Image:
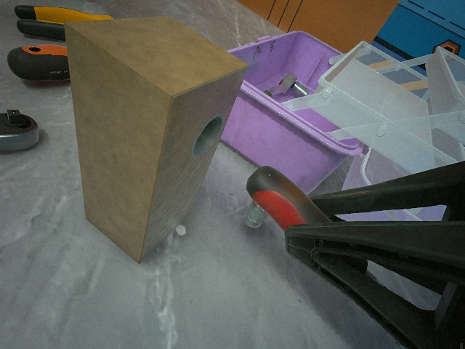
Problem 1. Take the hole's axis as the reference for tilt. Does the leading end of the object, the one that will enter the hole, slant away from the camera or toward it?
toward

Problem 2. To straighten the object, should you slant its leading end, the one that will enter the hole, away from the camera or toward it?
away

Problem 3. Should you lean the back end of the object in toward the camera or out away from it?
toward

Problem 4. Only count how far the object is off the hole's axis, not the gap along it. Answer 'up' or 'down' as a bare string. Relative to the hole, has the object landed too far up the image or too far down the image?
down

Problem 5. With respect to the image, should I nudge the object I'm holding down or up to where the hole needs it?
up

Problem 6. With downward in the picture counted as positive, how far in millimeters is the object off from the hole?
+1.9 mm

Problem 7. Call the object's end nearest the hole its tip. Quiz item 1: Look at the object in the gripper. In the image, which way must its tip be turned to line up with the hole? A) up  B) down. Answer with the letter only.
B
